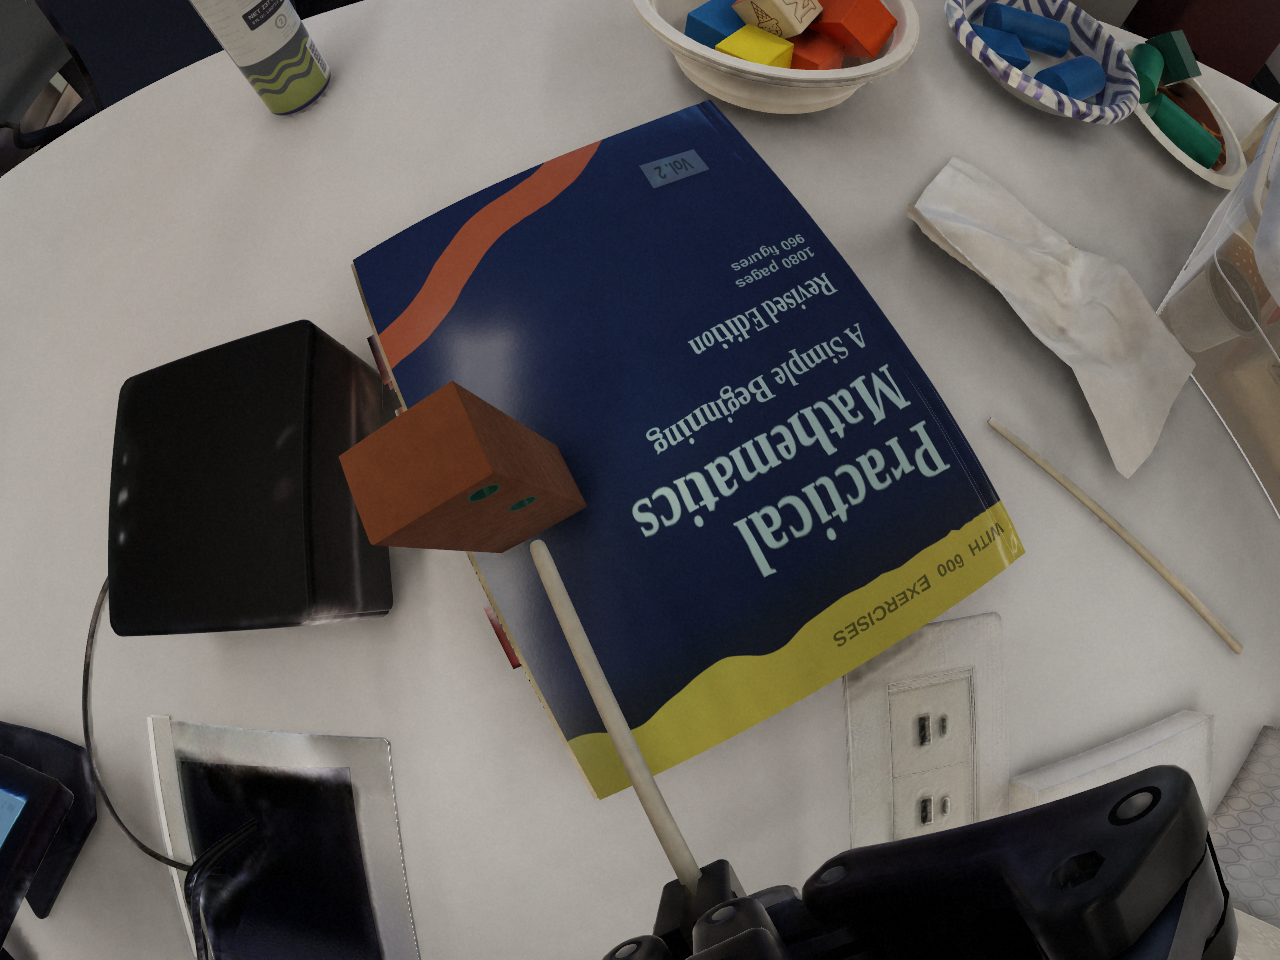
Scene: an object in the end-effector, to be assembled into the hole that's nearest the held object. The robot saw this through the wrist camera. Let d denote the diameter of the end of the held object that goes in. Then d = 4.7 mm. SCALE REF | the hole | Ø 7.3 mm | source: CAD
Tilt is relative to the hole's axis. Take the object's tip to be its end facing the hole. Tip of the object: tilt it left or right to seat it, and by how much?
Left by 2.8°

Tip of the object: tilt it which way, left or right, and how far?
2.8° to the left

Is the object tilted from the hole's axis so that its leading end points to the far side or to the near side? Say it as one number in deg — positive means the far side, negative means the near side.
17.9

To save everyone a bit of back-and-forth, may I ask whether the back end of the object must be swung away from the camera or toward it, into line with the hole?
Away

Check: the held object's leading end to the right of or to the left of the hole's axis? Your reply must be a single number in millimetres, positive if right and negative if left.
-1

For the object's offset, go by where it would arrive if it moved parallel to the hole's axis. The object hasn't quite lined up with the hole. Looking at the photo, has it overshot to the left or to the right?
It has overshot to the left.

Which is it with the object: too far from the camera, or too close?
Too close to the camera, 5 mm.
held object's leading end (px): (536, 543)
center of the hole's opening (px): (522, 503)
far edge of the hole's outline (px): (524, 506)
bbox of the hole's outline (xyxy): [510, 497, 535, 510]
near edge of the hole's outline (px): (521, 500)
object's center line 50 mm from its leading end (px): (613, 719)
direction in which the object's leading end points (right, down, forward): [-0.42, -0.76, 0.49]
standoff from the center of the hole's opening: 12 mm
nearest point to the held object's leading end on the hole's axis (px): (542, 543)
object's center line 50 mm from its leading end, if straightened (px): (624, 716)
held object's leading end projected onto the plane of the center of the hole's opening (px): (516, 501)
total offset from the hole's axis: 5 mm
